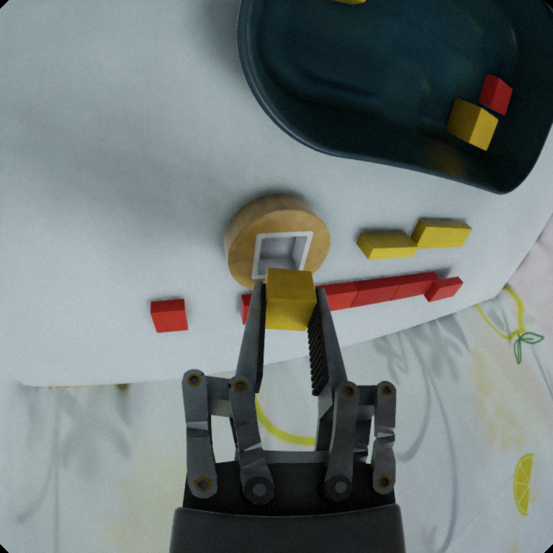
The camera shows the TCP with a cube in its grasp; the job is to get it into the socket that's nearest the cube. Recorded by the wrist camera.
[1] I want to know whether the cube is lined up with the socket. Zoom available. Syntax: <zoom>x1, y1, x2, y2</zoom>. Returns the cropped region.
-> <zoom>190, 200, 340, 350</zoom>
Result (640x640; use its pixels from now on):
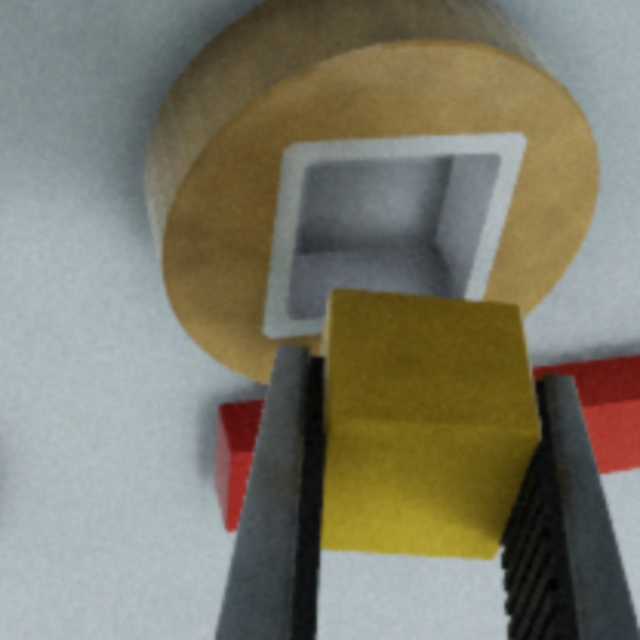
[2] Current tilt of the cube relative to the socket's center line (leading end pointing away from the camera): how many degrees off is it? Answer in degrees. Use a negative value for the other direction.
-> +8
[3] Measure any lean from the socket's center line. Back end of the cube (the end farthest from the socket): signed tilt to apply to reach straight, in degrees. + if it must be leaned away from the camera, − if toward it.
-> 8°
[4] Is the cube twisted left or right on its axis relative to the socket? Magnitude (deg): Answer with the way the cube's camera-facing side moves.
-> 1° left
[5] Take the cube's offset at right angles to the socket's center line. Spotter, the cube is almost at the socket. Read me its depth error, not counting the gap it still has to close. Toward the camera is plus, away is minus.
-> -9.9 mm
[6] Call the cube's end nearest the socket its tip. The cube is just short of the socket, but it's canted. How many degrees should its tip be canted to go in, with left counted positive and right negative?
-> +13°
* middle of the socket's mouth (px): (390, 239)
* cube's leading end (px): (411, 362)
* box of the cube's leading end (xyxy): [310, 282, 522, 433]
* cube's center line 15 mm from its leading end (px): (415, 434)
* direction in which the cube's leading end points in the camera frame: [-0.01, -0.68, 0.73]
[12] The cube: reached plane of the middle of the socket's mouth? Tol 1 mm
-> no
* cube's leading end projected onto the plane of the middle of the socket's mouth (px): (381, 289)
